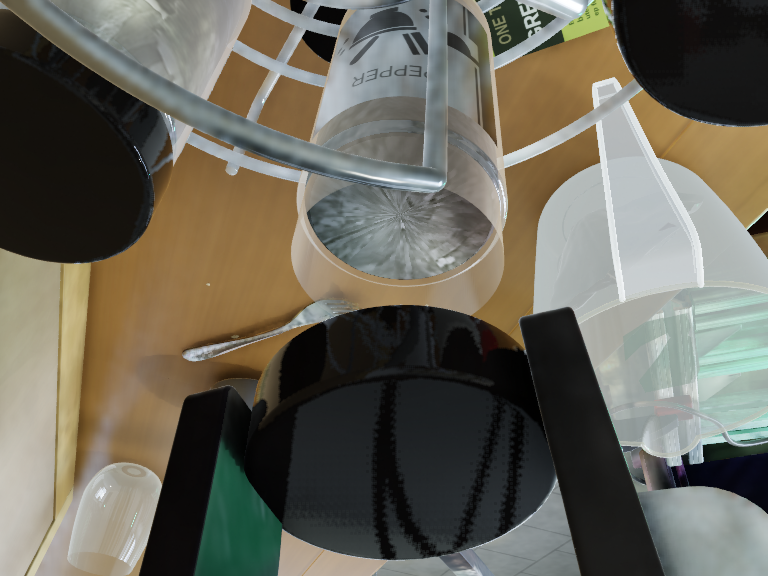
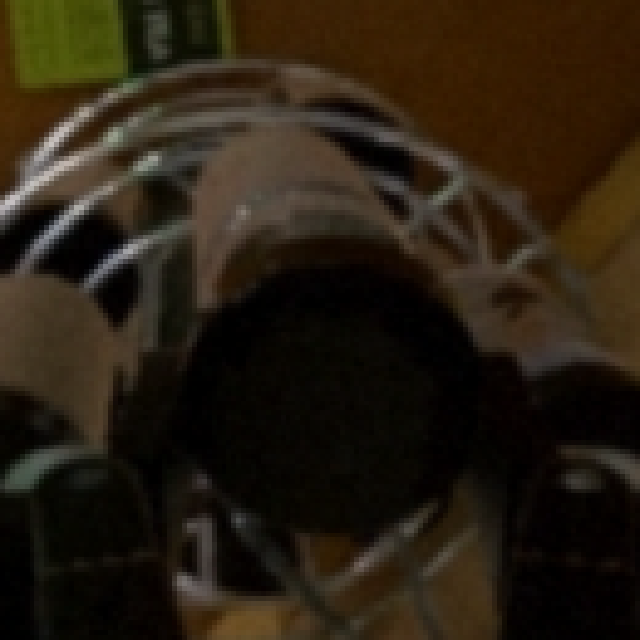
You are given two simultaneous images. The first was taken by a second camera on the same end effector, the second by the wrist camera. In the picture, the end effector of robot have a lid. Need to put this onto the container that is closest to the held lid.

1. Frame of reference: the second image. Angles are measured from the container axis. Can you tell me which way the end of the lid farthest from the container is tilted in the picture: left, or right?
Left

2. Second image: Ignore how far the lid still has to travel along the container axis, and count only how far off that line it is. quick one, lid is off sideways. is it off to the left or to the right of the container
to the left

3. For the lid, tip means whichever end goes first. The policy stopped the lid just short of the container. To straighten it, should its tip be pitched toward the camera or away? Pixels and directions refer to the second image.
Its tip should be pitched away from the camera.

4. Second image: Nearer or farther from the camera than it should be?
nearer
